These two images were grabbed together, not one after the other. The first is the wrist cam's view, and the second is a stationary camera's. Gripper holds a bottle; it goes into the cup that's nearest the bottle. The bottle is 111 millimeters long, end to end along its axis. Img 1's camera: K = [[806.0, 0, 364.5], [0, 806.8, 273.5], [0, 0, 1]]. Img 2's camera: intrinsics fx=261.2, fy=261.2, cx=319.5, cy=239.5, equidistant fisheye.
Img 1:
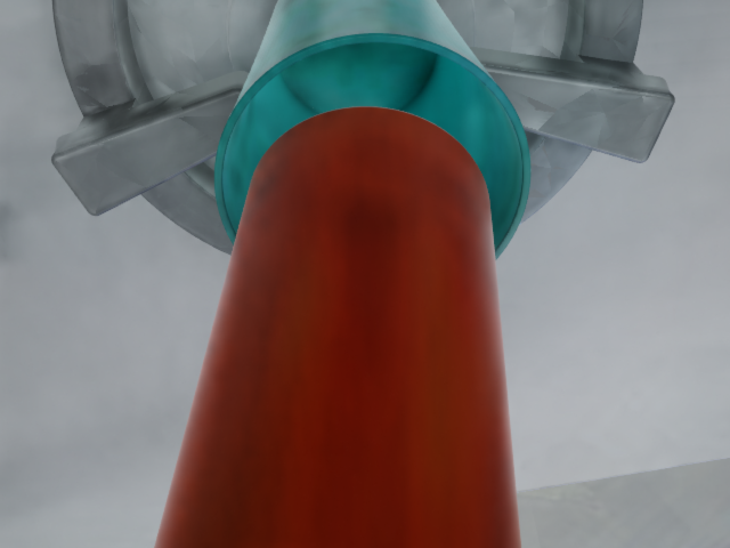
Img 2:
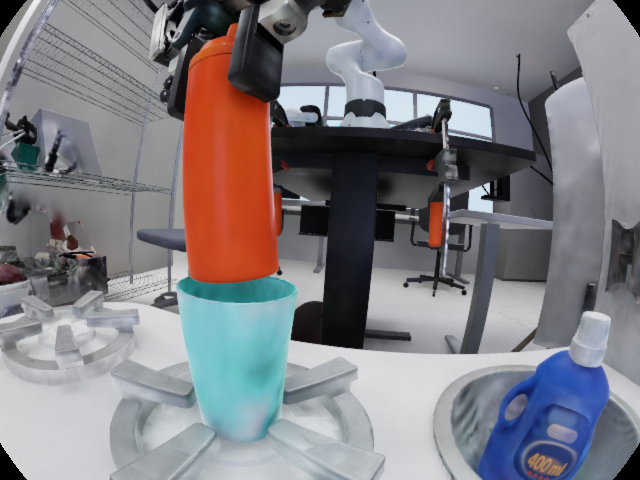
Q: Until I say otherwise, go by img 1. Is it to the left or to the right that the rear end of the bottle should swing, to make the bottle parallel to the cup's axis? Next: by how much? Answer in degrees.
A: right, 6°
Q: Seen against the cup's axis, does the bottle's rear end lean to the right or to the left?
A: left
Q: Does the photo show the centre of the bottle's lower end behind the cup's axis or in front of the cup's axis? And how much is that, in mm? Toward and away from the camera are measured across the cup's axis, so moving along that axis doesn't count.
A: behind, 0.6 mm
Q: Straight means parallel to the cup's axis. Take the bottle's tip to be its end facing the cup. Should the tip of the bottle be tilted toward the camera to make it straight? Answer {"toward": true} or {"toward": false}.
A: {"toward": false}
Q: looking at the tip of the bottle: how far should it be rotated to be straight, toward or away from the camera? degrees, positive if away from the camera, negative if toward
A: +4°
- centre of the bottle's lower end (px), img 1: (368, 210)
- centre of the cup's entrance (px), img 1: (373, 190)
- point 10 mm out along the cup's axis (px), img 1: (376, 224)
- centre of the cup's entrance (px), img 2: (236, 285)
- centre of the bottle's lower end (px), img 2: (234, 273)
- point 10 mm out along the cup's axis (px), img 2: (237, 260)
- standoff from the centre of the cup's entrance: 4.8 mm
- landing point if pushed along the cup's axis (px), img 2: (234, 284)
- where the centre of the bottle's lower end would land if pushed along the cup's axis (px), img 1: (367, 194)
